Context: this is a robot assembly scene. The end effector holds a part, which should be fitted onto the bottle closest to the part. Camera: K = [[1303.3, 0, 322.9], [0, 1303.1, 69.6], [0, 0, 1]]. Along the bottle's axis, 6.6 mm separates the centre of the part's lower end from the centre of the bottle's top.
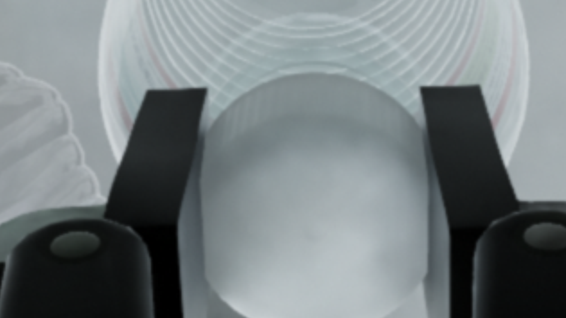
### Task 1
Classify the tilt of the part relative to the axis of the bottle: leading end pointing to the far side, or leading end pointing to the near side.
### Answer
Near side

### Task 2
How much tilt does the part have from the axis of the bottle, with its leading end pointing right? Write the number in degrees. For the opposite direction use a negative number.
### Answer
+1.3

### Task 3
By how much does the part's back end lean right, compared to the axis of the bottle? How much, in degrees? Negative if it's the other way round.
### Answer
-1.3
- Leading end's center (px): (315,183)
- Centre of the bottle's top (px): (314,160)
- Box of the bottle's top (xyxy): [196, 47, 433, 268]
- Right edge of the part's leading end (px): (436,180)
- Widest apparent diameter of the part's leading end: 241 px
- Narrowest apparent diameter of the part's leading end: 215 px
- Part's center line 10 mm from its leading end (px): (314,226)
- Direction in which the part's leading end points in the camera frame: [0.00, -0.37, 0.93]
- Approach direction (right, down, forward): [-0.02, -0.30, 0.95]
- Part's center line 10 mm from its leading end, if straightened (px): (316,219)
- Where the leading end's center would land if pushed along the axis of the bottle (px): (314,162)
